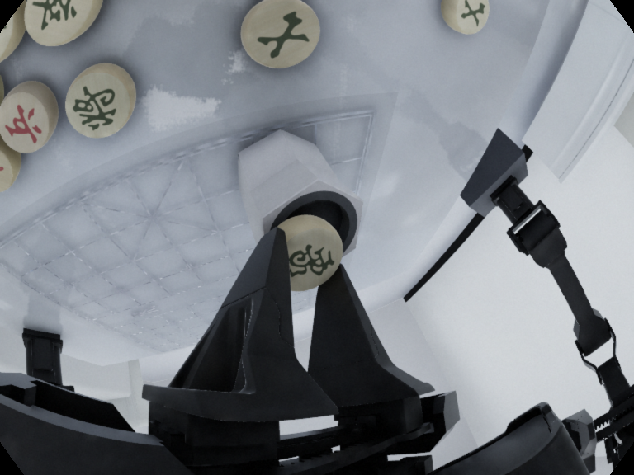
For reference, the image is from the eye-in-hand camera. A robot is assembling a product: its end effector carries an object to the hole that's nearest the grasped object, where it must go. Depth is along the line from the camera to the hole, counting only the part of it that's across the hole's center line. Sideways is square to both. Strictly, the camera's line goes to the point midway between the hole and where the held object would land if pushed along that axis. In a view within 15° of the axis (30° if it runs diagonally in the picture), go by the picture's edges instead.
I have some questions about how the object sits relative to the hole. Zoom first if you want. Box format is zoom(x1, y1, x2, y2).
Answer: zoom(210, 160, 390, 340)
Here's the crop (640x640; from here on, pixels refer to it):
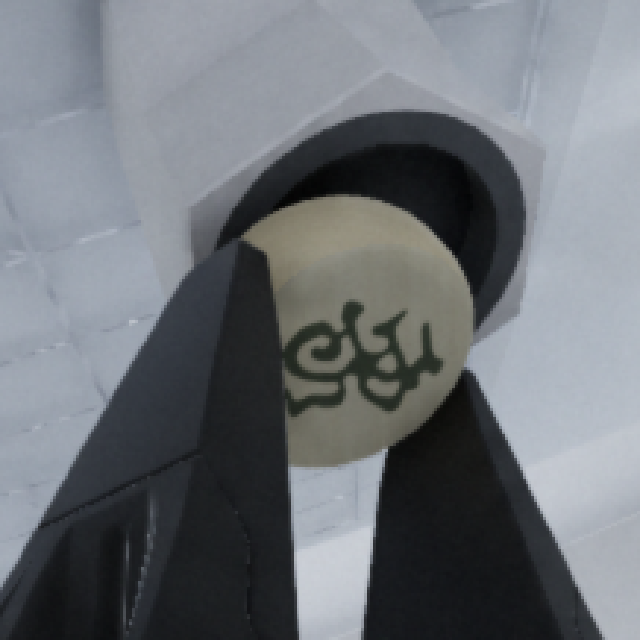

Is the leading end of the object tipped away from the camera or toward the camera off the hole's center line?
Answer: Away

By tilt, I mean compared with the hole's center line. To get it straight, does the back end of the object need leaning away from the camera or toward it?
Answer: Away from the camera

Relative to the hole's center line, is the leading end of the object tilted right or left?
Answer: Left

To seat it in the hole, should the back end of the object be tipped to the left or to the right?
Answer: left
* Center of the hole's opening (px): x=375, y=268
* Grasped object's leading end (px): x=316, y=309
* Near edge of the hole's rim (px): x=316, y=169
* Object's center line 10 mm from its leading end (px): x=346, y=349
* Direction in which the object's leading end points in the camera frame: [-0.43, -0.49, 0.76]
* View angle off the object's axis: 40°
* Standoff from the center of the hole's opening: 1.6 mm
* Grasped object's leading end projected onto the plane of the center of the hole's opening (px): x=312, y=302
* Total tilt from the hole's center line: 5°
